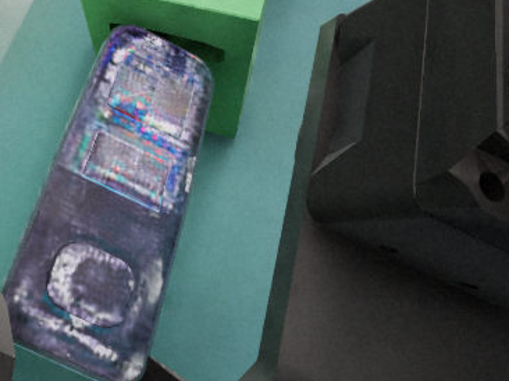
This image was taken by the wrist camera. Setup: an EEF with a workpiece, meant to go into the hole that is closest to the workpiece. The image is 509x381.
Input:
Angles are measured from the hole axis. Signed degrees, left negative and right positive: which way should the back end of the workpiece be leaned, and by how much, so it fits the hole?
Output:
-2°

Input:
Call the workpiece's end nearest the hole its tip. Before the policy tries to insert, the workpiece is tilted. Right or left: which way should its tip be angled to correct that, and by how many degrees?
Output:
Right, 2 degrees

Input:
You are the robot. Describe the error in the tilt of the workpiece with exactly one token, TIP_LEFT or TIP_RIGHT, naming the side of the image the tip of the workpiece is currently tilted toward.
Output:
TIP_LEFT

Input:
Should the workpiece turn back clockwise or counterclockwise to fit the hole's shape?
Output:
counterclockwise

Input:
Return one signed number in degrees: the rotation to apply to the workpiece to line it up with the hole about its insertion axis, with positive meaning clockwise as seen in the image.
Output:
-26

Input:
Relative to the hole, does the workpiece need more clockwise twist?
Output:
No.

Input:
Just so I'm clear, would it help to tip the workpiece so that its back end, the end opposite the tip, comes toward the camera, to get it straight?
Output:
No
